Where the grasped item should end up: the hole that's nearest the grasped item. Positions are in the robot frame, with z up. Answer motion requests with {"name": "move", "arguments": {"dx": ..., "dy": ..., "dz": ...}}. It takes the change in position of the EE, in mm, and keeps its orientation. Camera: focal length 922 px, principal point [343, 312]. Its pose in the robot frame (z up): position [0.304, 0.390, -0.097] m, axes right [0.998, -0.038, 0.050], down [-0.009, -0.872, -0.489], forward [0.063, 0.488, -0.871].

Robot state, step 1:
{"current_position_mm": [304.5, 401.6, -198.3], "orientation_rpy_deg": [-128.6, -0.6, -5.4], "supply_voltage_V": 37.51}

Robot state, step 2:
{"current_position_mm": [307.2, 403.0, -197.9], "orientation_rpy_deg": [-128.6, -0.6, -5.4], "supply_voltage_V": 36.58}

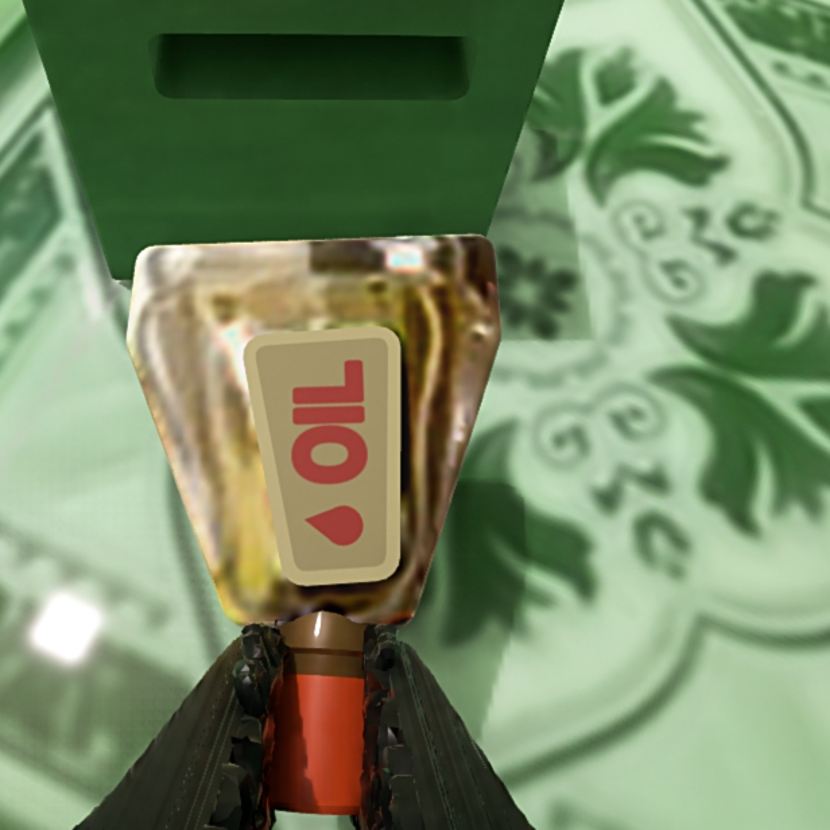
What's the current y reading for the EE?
403.0 mm

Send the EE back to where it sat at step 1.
{"name": "move", "arguments": {"dx": -2.7, "dy": -1.4, "dz": -0.4}}

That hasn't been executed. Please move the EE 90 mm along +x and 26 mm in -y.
{"name": "move", "arguments": {"dx": 90.0, "dy": -26.0, "dz": 0.0}}

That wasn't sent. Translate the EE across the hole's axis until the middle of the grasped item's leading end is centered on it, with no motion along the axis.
{"name": "move", "arguments": {"dx": 0.5, "dy": 0.0, "dz": -0.6}}
